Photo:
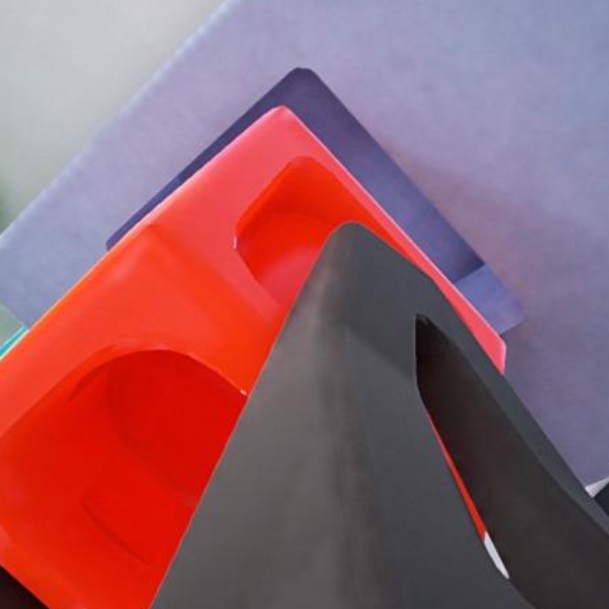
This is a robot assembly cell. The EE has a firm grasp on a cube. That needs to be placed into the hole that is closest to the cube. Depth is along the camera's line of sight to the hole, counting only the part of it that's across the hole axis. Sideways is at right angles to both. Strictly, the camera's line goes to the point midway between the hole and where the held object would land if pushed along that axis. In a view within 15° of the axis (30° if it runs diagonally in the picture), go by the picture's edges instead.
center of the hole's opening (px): (304, 279)
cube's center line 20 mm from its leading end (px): (243, 392)
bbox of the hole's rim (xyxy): [100, 59, 532, 446]
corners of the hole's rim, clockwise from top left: (100, 246), (303, 59), (532, 315), (305, 446)
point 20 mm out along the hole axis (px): (258, 360)
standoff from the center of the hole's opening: 7.1 mm
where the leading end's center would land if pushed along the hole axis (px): (301, 292)
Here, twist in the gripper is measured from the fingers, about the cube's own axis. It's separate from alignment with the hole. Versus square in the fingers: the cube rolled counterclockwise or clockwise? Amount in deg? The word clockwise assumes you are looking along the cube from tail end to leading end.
0°
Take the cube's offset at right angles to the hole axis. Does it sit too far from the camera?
Yes.
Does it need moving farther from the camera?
No.
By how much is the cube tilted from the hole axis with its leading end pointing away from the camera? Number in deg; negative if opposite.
+8
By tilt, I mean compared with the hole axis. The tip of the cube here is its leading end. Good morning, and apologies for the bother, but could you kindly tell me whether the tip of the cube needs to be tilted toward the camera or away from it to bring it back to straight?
Toward
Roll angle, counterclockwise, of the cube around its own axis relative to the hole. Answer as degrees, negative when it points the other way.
+2
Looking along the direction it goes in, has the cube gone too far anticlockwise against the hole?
Yes
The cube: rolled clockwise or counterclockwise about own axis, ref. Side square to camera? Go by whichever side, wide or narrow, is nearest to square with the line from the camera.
clockwise
